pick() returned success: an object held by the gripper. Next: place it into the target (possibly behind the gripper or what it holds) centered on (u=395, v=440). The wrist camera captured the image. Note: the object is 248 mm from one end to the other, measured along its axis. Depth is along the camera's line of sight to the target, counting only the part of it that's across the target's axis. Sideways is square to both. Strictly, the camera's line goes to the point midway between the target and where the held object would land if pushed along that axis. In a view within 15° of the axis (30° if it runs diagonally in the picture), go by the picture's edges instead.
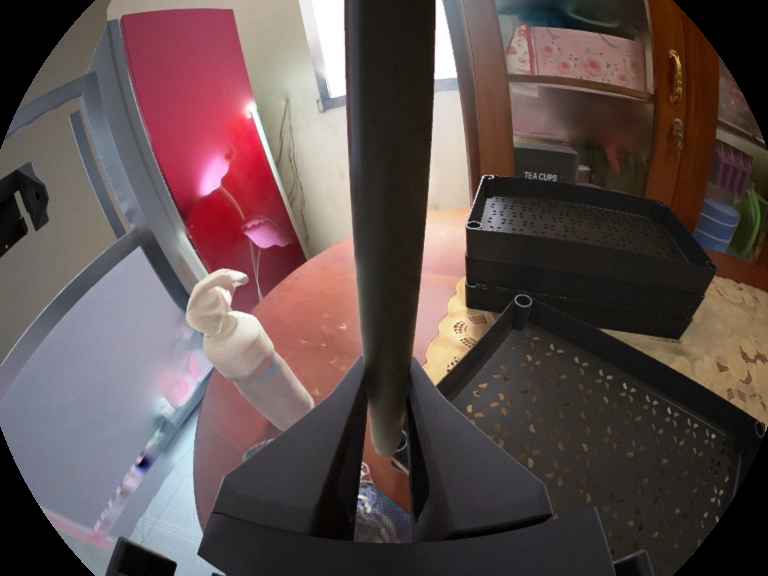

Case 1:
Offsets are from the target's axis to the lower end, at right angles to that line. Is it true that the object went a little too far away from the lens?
No

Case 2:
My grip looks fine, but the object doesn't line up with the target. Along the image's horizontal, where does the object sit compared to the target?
To the left of it.

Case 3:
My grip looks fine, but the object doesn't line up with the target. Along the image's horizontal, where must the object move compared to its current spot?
To the right of it.

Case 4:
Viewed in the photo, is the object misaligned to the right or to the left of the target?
Left

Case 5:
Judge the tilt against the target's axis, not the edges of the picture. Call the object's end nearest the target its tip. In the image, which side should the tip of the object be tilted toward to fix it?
Right

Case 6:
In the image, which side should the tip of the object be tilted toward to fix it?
Right

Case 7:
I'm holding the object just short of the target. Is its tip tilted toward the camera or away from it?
Away from the camera.
